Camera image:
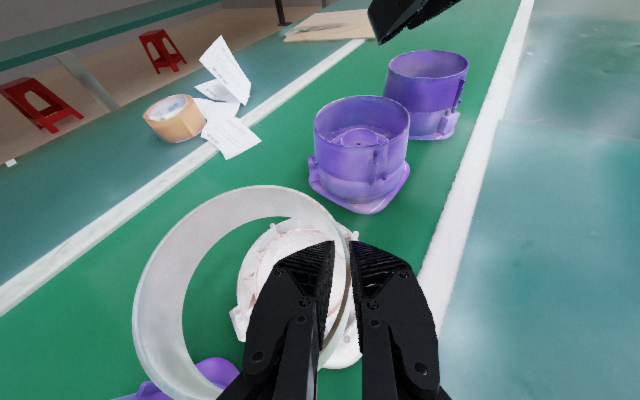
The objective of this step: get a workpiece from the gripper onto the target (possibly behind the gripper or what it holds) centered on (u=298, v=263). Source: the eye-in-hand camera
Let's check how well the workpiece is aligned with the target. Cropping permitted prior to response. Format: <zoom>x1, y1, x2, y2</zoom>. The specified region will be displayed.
<zoom>150, 150, 400, 400</zoom>
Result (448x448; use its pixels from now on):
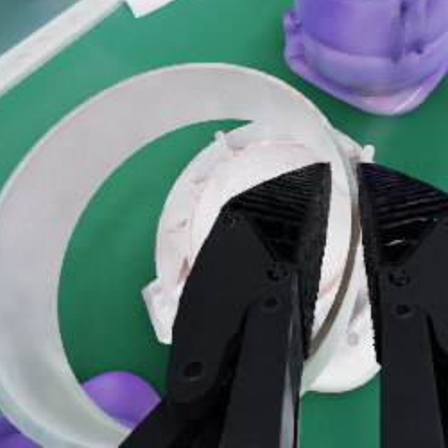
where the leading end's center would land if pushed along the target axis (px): x=221, y=254
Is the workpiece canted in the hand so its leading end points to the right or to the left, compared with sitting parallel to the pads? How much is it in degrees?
left, 5°
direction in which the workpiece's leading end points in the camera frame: [0.04, 0.58, 0.81]
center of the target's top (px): x=266, y=203
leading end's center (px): x=209, y=243
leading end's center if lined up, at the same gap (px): x=258, y=189
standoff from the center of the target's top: 17 mm
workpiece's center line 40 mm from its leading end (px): x=180, y=214
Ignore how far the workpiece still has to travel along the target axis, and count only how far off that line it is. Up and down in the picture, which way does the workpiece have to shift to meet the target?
Up
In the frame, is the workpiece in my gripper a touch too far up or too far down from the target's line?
down
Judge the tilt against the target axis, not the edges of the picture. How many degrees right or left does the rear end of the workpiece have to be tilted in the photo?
5° left.
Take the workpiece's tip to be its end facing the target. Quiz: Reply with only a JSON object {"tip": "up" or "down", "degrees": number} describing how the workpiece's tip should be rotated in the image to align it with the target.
{"tip": "down", "degrees": 3}
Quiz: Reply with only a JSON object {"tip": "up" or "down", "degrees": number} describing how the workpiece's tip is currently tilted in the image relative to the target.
{"tip": "up", "degrees": 3}
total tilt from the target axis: 5°
